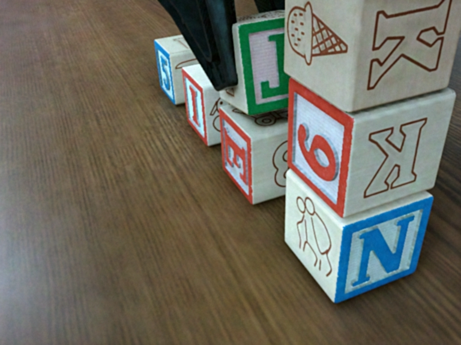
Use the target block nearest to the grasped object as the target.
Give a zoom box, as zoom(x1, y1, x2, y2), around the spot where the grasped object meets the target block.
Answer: zoom(210, 0, 410, 200)
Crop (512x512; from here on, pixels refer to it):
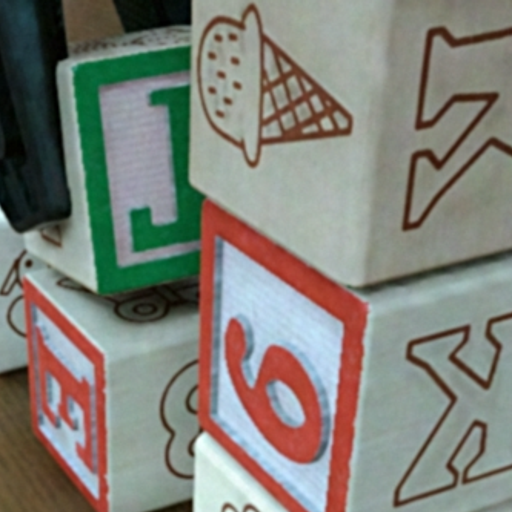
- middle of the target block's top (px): (151,286)
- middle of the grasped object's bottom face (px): (153,255)
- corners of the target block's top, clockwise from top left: (19,270), (192,231), (295,304), (102,354)
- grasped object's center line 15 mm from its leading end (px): (143,151)
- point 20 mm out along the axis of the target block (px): (151,156)
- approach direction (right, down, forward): [0.05, 0.83, 0.55]
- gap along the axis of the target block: 5 mm
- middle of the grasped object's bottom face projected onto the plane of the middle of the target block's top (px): (153,289)

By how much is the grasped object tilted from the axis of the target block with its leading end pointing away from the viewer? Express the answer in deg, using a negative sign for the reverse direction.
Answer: -10.1

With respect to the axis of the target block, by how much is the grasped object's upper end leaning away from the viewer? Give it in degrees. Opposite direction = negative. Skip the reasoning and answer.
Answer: 10.1

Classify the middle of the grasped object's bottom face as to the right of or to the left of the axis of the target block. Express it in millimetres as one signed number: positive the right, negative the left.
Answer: 0

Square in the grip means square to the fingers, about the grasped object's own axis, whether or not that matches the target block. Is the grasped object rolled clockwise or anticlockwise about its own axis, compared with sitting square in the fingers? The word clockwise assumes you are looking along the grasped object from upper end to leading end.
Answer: clockwise

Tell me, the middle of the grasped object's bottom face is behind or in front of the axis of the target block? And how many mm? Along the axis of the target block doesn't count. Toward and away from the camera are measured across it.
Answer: 1 mm in front

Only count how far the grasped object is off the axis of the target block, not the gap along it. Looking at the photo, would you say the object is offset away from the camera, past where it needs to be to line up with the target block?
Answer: No

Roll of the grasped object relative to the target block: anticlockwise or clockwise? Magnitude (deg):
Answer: 3.0° clockwise

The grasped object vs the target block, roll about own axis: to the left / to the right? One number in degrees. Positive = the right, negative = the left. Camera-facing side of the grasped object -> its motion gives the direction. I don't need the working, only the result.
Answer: -3.0
